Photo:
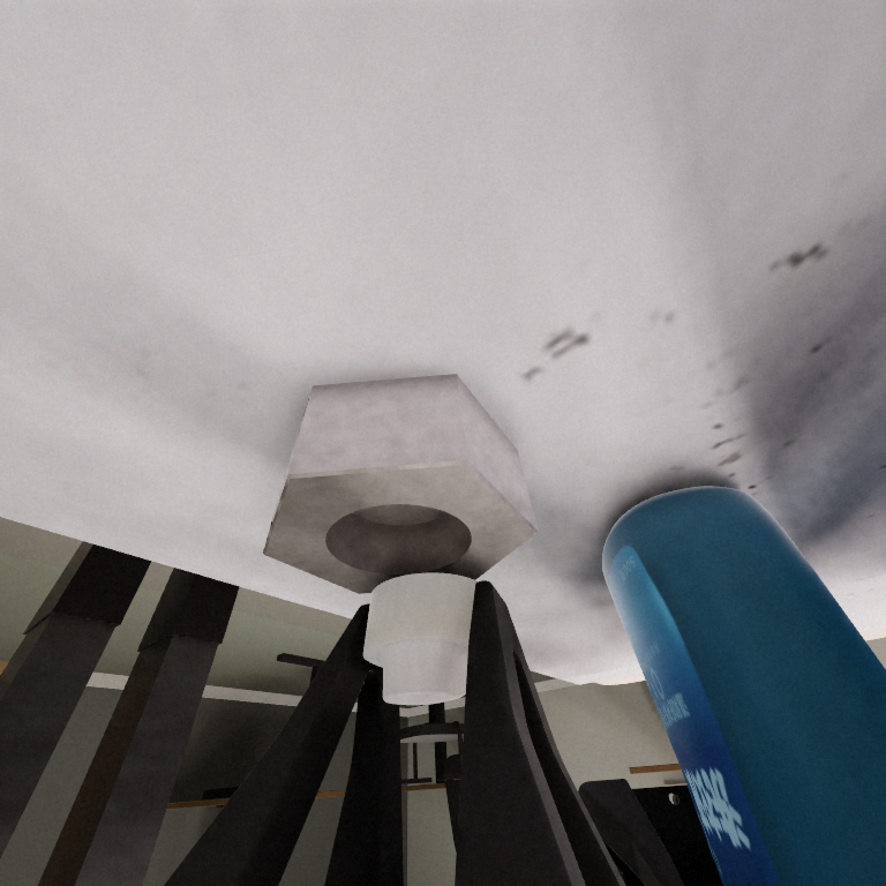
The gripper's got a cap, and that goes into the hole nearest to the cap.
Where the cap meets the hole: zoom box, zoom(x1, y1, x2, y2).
zoom(200, 460, 530, 790)
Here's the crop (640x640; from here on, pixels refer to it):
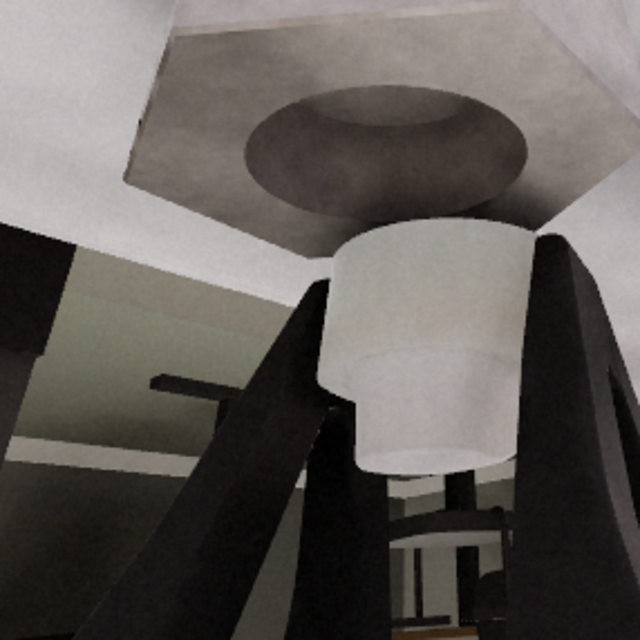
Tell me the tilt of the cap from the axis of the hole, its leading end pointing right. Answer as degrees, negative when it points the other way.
+2
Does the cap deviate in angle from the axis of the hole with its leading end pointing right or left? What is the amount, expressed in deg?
Right, 2°
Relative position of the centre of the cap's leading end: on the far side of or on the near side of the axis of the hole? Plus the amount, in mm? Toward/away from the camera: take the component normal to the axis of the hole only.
Far side, 21.4 mm
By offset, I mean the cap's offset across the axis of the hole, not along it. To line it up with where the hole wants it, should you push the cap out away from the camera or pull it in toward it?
Pull in
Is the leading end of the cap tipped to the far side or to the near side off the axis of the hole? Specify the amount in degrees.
0°
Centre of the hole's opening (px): (388, 162)
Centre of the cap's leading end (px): (448, 267)
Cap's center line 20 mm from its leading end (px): (448, 437)
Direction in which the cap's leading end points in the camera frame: [-0.02, -0.73, 0.68]
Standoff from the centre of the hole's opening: 4.7 mm
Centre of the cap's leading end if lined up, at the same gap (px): (388, 200)
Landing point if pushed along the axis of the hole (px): (447, 233)
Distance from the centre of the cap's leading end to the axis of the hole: 22.7 mm
